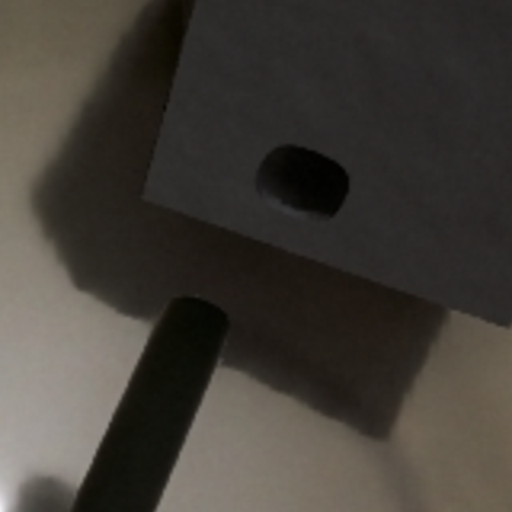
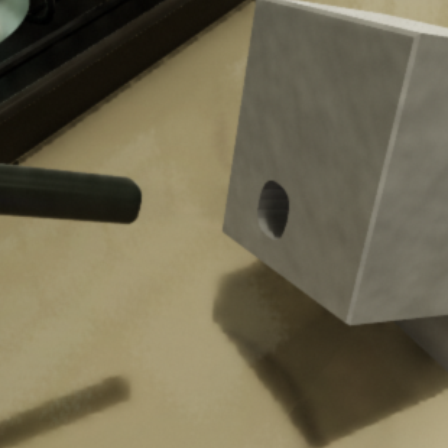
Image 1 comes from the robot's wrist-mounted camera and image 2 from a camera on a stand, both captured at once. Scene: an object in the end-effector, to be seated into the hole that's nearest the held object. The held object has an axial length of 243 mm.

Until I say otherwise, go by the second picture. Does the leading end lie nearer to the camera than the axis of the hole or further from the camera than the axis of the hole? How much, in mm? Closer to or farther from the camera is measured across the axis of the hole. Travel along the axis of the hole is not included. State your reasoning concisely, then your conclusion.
The second picture: leading end at [134, 201], hole at [272, 210]
The first picture: leading end at [197, 318], hole at [301, 183]
Let g be the gap along the axis, d the offset away from the second picture's camera, and s the offset downward in the second picture
s ≈ -1.7 mm
In the second picture it looks 24.1 mm out along the axis: 0.84 g + 0.54 d = 24.1
In the first picture it looks -4.2 mm across the axis (right is positive): -0.93 d + 0.37 s = -4.2
Solving: g = 26.2 mm, d = 3.8 mm
Answer: 3.8 mm further
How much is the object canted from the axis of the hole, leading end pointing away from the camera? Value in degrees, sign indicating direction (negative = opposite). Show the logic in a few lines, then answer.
If it were straight, the object would be seen about 67° from end-on
It's seen about 64° from end-on
Its tail end leans 67 - 64 = 3° nearer to the camera, so its leading end points further from the camera
Answer: 3
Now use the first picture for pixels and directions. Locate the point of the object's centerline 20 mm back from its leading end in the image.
[144, 438]
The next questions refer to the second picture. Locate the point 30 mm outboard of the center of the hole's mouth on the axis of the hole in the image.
[123, 212]
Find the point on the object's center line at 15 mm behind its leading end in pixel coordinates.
[51, 194]
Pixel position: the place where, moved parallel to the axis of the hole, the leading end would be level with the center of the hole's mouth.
[261, 201]
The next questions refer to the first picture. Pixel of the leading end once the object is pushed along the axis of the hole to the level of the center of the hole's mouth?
[267, 169]
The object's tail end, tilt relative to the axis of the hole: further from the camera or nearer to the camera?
nearer
